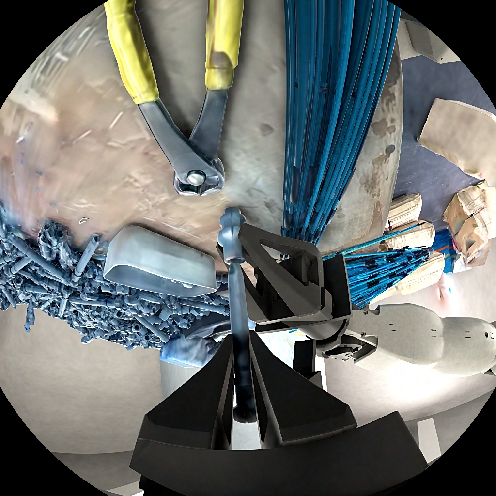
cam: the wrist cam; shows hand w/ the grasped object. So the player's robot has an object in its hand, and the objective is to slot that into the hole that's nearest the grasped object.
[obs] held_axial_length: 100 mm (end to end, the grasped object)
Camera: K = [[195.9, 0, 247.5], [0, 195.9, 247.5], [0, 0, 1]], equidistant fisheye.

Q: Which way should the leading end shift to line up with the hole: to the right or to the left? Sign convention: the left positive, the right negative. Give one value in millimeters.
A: 0

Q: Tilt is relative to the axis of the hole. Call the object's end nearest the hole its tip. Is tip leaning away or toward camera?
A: away

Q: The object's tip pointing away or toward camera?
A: away

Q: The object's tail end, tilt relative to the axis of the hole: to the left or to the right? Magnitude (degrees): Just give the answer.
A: 0 degrees
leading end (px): (234, 264)
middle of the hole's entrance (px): (235, 261)
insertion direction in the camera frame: [-0.10, -0.89, 0.44]
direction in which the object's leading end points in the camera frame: [-0.10, -0.86, 0.50]
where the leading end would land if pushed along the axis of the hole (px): (234, 260)
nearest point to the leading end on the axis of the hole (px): (235, 266)
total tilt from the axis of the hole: 4 degrees
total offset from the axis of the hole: 2 mm
